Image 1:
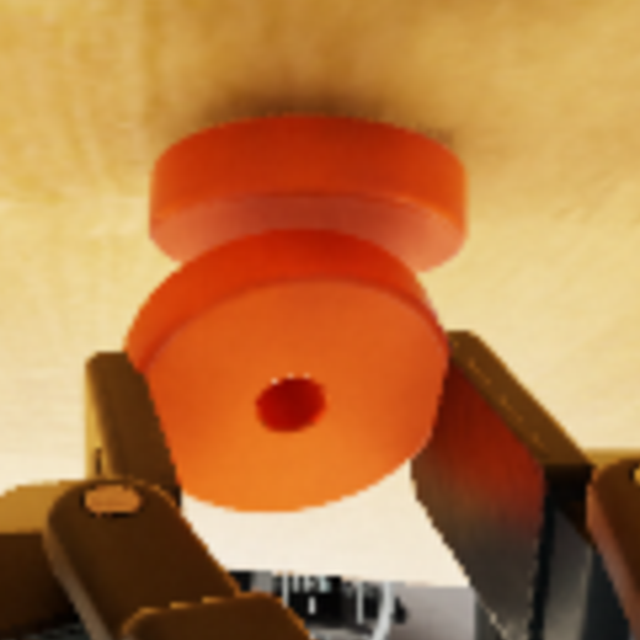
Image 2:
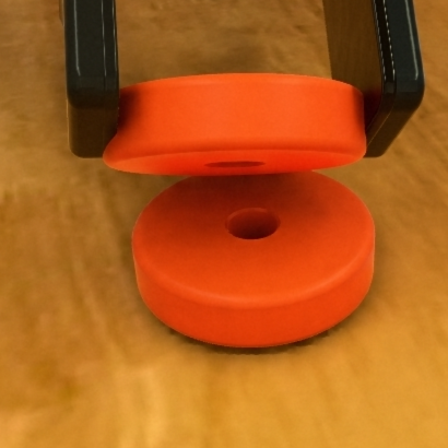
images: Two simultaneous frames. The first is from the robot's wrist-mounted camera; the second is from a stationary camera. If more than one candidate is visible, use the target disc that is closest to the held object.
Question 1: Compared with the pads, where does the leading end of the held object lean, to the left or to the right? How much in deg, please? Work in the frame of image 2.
left, 0.1°

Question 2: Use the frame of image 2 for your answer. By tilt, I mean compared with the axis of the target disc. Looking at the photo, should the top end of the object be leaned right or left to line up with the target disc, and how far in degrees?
Left, 1.5°

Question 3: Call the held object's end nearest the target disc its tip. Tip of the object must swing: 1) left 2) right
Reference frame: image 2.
2

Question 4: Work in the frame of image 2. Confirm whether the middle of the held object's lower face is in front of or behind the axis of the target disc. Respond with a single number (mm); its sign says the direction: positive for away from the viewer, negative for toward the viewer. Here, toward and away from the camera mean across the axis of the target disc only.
-3.0

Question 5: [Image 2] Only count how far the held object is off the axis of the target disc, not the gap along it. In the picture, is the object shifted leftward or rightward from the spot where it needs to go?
It's shifted leftward.

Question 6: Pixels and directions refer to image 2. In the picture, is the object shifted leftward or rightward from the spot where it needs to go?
It's shifted leftward.

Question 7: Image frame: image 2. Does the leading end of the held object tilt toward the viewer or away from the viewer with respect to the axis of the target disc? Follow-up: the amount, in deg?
toward, 36.9°
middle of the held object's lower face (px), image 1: [275, 351]
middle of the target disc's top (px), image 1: [303, 246]
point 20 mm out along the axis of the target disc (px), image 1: [299, 410]
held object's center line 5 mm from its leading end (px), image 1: [283, 378]
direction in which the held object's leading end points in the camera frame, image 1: [-0.04, -0.60, 0.80]
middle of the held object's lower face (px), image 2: [234, 164]
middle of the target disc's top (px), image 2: [252, 223]
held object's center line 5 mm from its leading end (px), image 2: [233, 129]
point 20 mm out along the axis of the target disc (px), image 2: [246, 106]
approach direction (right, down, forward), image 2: [0.04, 0.79, 0.61]
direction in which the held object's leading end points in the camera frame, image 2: [0.03, 1.00, 0.02]
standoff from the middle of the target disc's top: 12.5 mm
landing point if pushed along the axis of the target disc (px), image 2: [239, 235]
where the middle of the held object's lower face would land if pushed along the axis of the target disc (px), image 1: [278, 251]

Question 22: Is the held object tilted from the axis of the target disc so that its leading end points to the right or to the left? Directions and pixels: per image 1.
left
